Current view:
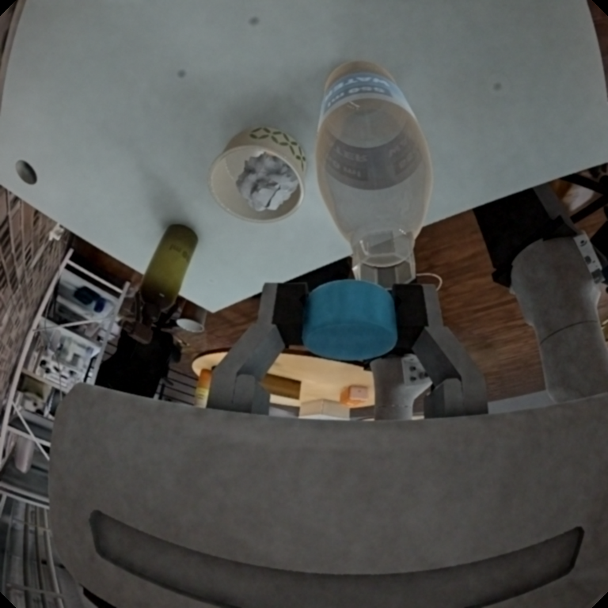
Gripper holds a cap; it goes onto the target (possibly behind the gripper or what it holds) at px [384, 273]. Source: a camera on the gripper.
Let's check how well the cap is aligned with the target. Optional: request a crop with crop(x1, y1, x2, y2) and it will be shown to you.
crop(210, 180, 440, 410)
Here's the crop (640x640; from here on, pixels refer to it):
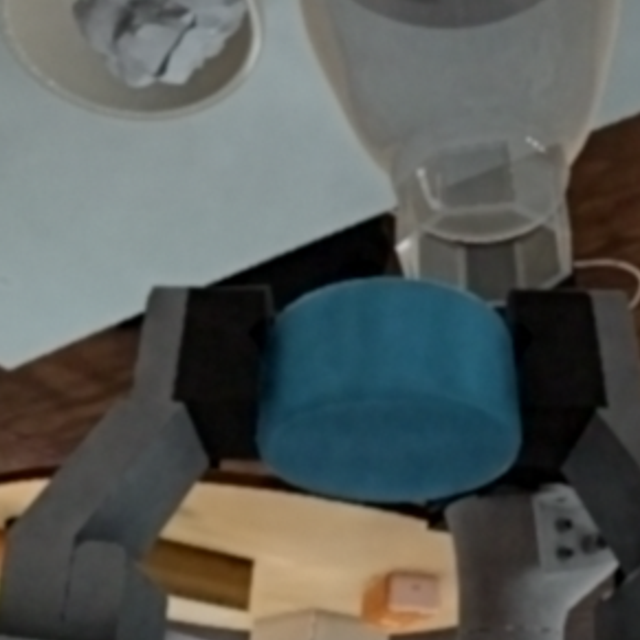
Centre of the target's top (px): [486, 260]
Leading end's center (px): [388, 348]
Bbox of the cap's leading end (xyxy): [264, 272, 511, 406]
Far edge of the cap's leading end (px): [395, 406]
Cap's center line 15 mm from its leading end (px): [388, 458]
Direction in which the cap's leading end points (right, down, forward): [0.08, -0.85, 0.53]

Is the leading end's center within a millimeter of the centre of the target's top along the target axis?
No
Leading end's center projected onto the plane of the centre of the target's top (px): [390, 243]
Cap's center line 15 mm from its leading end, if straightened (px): [384, 459]

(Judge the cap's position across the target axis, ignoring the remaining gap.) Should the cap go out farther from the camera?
Yes

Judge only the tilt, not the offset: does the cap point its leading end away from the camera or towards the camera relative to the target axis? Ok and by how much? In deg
Away, 2°

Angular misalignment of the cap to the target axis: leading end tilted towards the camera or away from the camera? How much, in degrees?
Away, 2°

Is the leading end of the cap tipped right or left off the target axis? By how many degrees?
Left, 2°
